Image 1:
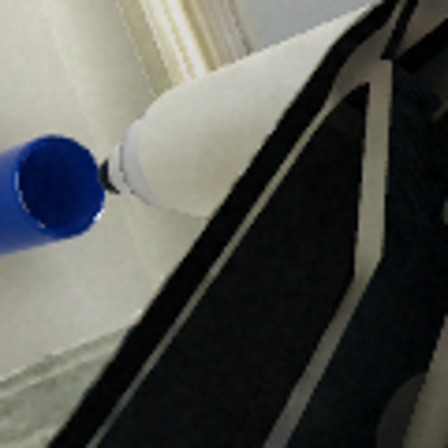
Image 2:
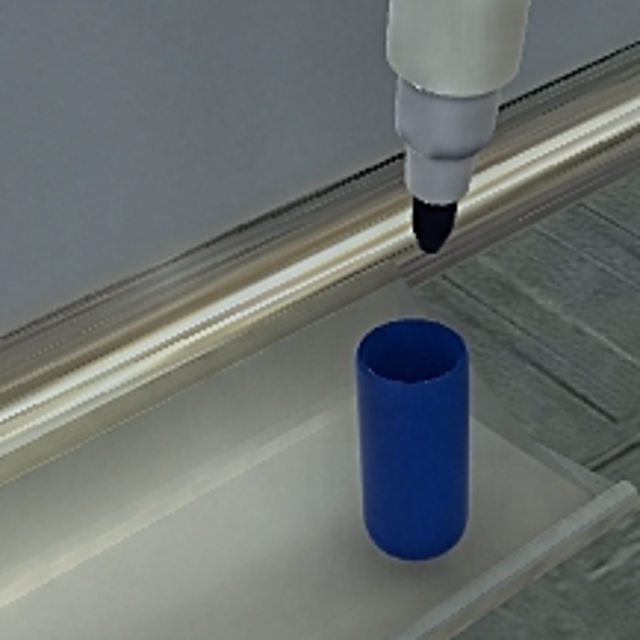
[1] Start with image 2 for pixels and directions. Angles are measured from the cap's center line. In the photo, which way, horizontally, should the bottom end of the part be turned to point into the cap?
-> Right
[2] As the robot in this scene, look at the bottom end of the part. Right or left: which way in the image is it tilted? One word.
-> left
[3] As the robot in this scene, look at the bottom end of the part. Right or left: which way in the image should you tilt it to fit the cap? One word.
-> right
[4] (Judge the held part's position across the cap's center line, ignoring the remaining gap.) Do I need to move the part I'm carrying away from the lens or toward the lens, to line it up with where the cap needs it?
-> I need to move it away from the lens.
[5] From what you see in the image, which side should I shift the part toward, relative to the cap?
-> The left
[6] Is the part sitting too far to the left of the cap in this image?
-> No
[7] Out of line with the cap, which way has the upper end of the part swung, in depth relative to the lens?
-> Toward the lens
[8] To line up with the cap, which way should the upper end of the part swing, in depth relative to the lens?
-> Away from the lens
